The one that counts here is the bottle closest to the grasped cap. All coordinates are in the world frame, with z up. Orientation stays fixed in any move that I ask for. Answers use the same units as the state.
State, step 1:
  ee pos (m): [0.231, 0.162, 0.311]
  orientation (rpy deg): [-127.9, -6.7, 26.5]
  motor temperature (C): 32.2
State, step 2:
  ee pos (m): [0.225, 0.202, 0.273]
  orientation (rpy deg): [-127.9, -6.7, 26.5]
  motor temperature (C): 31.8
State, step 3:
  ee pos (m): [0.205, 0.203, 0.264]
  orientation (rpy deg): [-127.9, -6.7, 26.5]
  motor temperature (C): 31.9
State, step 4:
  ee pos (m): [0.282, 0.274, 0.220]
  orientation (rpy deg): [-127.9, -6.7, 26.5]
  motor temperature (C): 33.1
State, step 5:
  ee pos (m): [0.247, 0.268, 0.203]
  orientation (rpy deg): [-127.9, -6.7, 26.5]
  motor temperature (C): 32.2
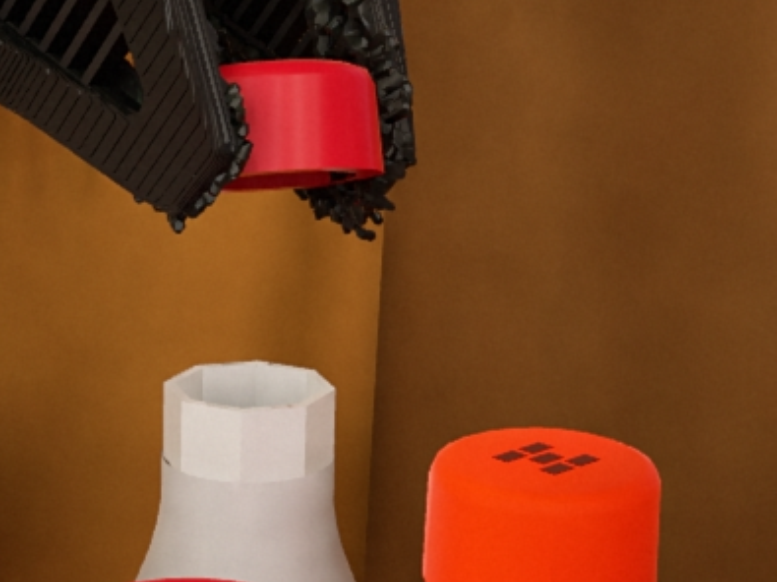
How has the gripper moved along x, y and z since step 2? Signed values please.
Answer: [0.022, 0.066, -0.070]
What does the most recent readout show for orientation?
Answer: [-127.9, -6.7, 26.5]
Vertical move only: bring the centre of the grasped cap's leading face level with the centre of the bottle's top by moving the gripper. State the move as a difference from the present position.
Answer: [0.000, 0.000, -0.031]
